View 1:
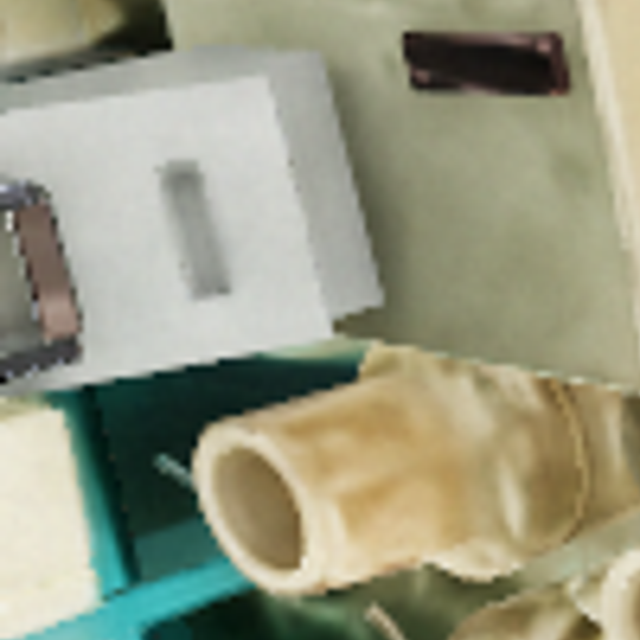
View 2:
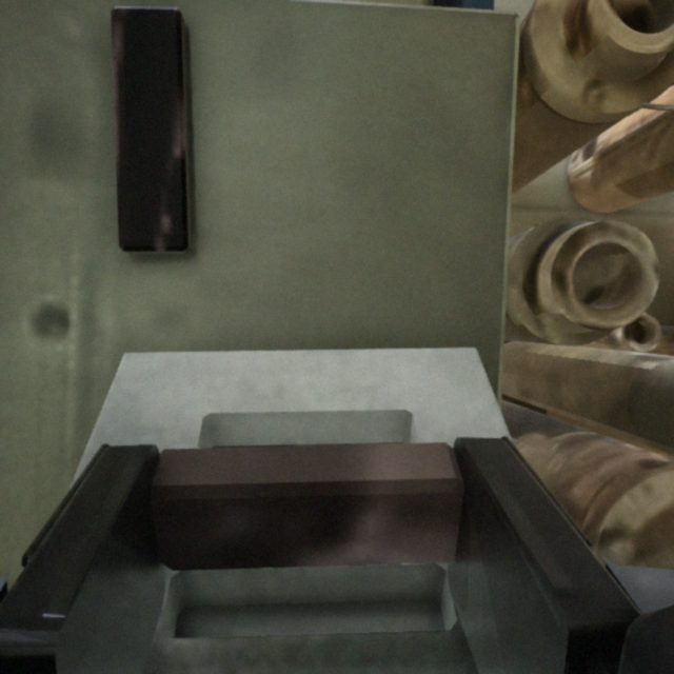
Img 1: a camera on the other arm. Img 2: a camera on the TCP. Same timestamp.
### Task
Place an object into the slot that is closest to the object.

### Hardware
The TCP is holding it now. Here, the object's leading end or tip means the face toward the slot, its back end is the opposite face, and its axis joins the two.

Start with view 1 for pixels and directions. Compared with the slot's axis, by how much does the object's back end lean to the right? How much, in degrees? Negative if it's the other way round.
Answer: +3
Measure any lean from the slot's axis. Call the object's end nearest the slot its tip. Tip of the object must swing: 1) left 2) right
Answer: 2
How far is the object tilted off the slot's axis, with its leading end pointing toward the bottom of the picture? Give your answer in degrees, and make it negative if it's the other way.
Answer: +1
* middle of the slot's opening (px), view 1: (42, 255)
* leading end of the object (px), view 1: (43, 264)
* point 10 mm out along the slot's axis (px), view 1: (41, 262)
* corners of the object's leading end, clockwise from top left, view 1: (5, 199), (44, 193), (81, 327), (43, 334)
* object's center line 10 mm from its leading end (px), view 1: (45, 270)
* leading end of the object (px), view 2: (311, 545)
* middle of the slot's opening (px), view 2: (310, 599)
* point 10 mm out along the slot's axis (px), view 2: (309, 552)
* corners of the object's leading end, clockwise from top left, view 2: (172, 525), (448, 517), (461, 568), (160, 577)
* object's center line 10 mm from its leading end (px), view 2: (310, 489)
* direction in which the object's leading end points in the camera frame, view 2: [0.00, 0.87, 0.50]
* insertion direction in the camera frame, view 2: [-0.01, 0.84, 0.54]
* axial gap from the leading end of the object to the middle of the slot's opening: 11 mm
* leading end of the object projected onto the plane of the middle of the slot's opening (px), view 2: (312, 596)
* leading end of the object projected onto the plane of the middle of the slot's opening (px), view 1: (44, 256)
